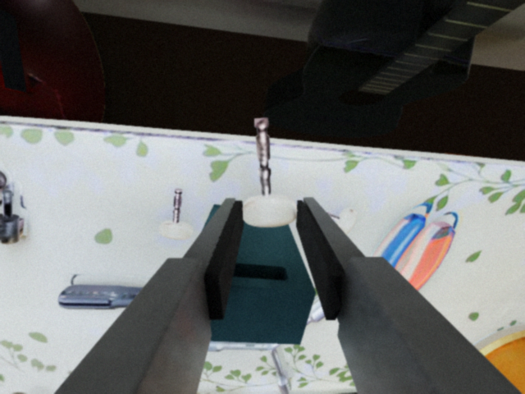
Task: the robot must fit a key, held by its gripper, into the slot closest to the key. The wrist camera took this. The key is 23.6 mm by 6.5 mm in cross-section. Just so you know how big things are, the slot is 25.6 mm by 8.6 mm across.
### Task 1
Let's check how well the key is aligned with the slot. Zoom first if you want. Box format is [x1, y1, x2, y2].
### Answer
[110, 70, 370, 330]
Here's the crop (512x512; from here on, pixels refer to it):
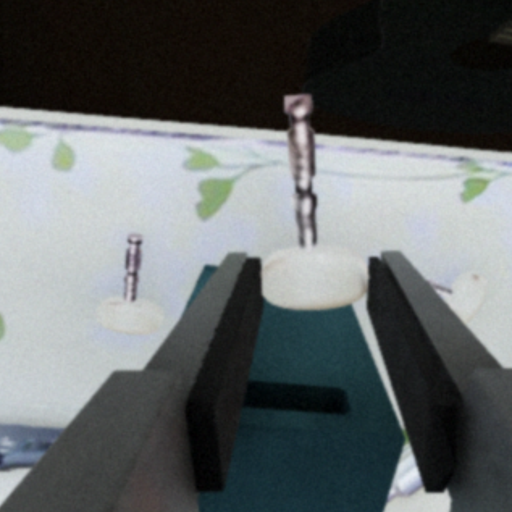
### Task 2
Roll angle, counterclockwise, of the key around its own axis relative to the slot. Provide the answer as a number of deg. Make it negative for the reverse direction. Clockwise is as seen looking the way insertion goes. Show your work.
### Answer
Across its leading end, its midline runs from (278, 307) to (355, 303)
Matched to the slot, that would run from (278, 308) to (354, 301)
So it's rolled about 5° clockwise
Final answer: -5
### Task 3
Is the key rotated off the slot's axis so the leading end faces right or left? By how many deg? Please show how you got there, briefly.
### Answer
Leading end at (316, 305)
30 mm back along its center line: (307, 170)
If it were straight, that would be at (340, 171)
The difference has a component of 32.6 px left
At about 5.03 px/mm, that's 32.6 / 5.03 = 6.5 mm
Its rear end leans asin(6.5 / 30) = 13° that way, so its leading end points right
Final answer: Right, 13°
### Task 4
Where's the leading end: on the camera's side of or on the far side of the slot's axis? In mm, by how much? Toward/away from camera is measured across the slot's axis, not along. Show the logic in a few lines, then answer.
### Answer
Leading end at (316, 305), slot at (291, 396)
Gap along the axis ≈ 18.9 mm
Pushed straight in, it lands at (303, 375)
Its miss has a component of 23.5 px away from the camera
Scale that way ≈ 2.82 px/mm
Offset = 23.5 / 2.82 = 8.3 mm
Final answer: Far side, 8.3 mm
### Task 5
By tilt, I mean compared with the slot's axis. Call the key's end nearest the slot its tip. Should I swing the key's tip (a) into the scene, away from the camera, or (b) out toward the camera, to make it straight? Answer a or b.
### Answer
b
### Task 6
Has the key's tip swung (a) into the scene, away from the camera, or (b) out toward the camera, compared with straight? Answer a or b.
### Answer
a
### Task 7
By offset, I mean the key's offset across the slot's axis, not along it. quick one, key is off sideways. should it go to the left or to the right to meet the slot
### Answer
to the left
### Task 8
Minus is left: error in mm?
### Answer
1.9 mm
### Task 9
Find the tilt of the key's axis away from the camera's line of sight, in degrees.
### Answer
62°
